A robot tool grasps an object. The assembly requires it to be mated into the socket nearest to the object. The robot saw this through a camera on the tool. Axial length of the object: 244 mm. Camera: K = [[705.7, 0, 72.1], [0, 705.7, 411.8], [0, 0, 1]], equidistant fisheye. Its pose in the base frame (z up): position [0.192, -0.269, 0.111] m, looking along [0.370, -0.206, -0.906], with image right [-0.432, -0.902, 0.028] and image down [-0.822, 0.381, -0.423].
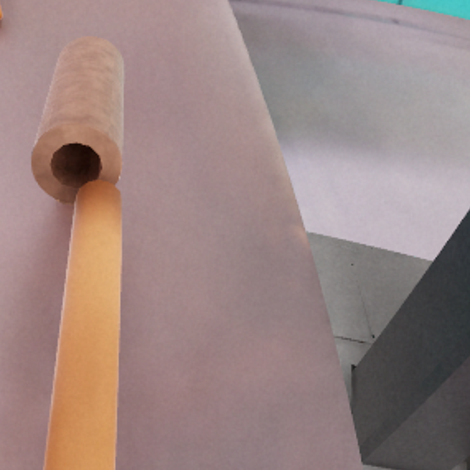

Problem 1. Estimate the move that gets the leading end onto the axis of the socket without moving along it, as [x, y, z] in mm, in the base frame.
[3.1, 2.7, 3.9]

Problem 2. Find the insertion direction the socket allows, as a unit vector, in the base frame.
[0.82, -0.48, -0.31]

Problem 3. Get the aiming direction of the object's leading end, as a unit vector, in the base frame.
[0.83, -0.48, -0.30]

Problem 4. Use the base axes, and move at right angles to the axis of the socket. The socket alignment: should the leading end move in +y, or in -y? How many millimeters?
+y, 2.7 mm

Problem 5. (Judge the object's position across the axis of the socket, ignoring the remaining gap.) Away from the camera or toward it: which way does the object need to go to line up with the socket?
toward

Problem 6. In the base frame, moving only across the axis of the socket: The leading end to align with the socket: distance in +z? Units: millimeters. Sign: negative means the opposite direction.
3.9

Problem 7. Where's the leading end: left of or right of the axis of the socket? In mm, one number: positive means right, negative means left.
4.0

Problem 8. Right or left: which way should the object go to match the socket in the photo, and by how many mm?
Left, 4.0 mm
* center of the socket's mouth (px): [76, 165]
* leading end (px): [99, 196]
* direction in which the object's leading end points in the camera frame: [0.07, -0.74, 0.67]
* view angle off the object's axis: 30°
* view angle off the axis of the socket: 27°
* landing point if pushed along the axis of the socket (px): [99, 191]
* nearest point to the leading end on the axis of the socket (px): [75, 170]
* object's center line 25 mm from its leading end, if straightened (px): [91, 293]
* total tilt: 1°
